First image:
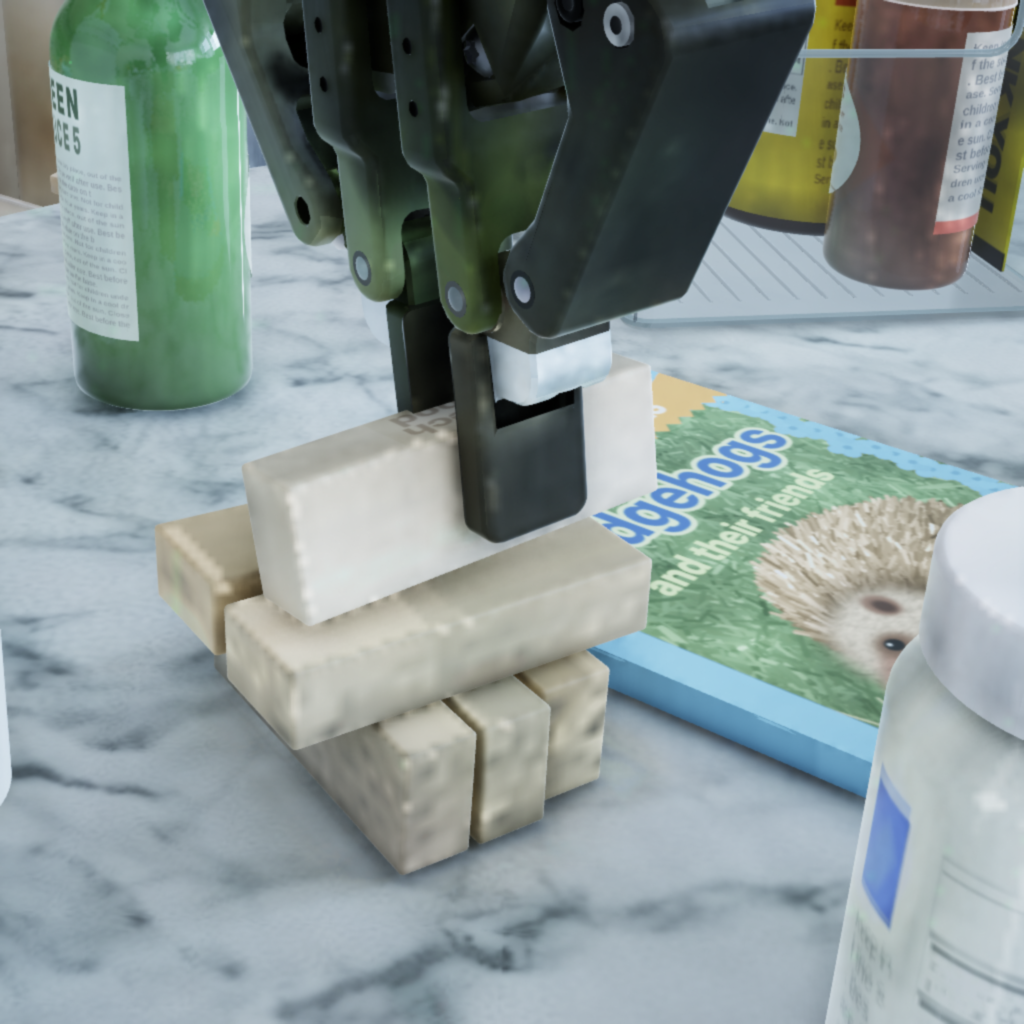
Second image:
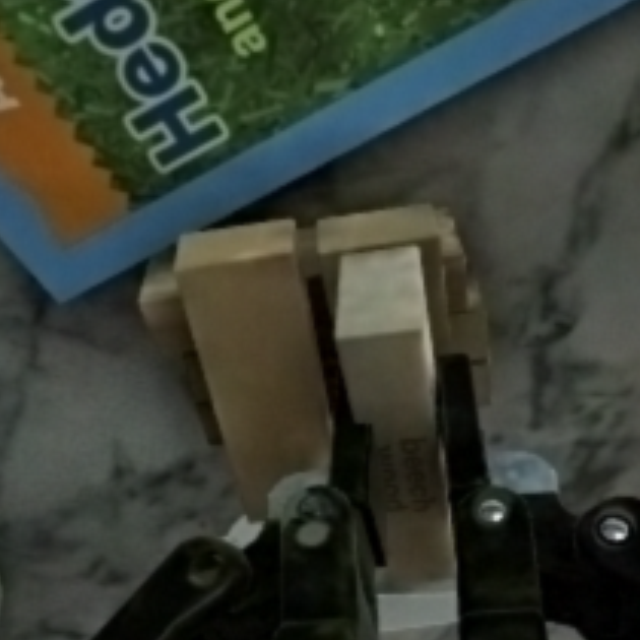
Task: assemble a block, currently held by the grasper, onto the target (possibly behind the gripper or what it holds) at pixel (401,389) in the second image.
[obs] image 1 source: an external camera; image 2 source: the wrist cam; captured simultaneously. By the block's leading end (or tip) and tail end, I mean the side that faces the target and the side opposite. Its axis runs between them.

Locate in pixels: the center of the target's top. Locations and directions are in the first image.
[446, 580]
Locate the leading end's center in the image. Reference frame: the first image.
[469, 542]
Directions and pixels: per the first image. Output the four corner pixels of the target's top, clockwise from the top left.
[218, 604], [573, 501], [657, 558], [291, 676]
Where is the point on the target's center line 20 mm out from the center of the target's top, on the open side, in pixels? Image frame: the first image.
[449, 479]
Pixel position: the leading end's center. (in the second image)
[403, 391]
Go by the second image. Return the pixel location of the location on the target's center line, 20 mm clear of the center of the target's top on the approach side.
[410, 446]
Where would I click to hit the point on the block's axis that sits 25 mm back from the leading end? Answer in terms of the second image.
[403, 476]
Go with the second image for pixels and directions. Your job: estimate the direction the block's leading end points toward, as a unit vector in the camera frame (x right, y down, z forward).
[0.00, -0.71, 0.71]
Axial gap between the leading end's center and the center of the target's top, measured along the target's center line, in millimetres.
7 mm
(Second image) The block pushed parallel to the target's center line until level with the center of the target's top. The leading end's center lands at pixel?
[400, 374]
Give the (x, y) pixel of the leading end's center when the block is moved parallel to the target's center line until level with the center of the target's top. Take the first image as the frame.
[468, 574]
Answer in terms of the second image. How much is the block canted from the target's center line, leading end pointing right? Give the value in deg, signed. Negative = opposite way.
+6.6
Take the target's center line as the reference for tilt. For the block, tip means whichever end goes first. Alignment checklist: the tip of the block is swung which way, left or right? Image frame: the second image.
right
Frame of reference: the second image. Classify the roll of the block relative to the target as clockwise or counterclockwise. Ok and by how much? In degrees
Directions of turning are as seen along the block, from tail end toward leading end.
Counterclockwise, 0.6°
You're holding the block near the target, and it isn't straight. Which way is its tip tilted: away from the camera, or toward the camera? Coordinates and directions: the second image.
toward
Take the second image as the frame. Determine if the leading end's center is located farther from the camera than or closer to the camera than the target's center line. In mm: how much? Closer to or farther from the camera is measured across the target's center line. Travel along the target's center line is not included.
Closer, 4 mm
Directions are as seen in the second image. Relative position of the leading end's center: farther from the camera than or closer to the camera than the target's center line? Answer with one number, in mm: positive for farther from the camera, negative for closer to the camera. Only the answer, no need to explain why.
-4
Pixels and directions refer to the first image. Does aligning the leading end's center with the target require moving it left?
Yes
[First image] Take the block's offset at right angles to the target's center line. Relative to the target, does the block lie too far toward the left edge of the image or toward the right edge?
It lies too far toward the right edge.
